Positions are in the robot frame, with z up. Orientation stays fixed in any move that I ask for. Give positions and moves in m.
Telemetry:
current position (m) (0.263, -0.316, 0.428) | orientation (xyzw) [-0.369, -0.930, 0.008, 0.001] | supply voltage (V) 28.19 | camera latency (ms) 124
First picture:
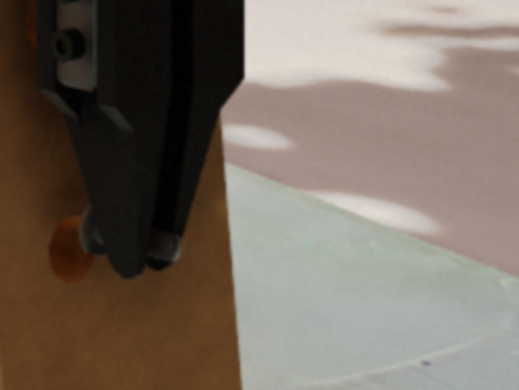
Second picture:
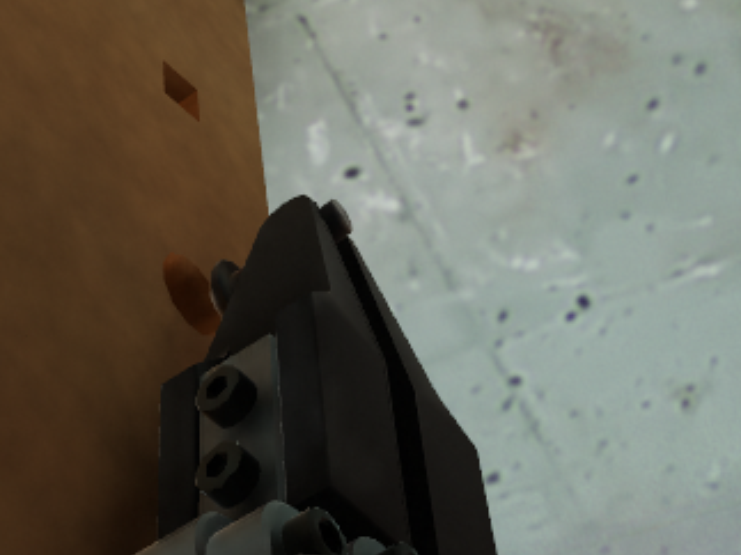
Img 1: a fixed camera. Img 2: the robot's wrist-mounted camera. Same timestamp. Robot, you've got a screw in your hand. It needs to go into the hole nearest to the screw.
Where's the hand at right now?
(0.263, -0.316, 0.428)
